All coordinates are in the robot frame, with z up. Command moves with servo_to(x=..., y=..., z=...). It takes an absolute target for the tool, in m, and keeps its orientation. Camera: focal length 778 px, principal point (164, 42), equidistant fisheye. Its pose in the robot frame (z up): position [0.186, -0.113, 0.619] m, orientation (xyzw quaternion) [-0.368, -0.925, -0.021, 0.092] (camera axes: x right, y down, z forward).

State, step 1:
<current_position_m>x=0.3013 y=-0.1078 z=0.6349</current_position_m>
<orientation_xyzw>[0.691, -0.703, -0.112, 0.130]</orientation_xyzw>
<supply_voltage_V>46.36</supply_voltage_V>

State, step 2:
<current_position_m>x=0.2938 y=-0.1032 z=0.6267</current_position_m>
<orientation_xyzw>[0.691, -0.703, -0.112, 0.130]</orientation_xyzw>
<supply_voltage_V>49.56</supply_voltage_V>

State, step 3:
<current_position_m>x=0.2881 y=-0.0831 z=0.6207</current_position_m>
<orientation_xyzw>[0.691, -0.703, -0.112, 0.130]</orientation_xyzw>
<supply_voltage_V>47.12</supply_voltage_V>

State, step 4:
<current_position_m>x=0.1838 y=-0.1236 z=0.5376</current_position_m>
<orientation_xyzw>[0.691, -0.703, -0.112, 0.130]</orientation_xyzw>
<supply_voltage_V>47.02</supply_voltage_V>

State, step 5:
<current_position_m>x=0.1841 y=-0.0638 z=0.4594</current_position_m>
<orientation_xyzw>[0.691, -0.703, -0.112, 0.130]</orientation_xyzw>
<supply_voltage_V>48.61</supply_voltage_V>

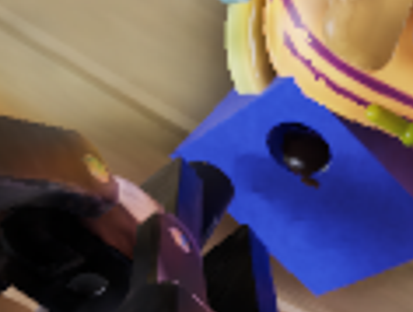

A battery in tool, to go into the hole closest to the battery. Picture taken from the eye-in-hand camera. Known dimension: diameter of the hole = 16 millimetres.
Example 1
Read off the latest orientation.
[0.691, -0.703, -0.112, 0.130]

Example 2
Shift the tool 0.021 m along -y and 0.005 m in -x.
servo_to(x=0.1791, y=-0.0848, z=0.4594)

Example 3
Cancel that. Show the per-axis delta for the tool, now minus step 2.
x=-0.1097 y=0.0394 z=-0.1673

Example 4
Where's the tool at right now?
x=0.1841 y=-0.0638 z=0.4594
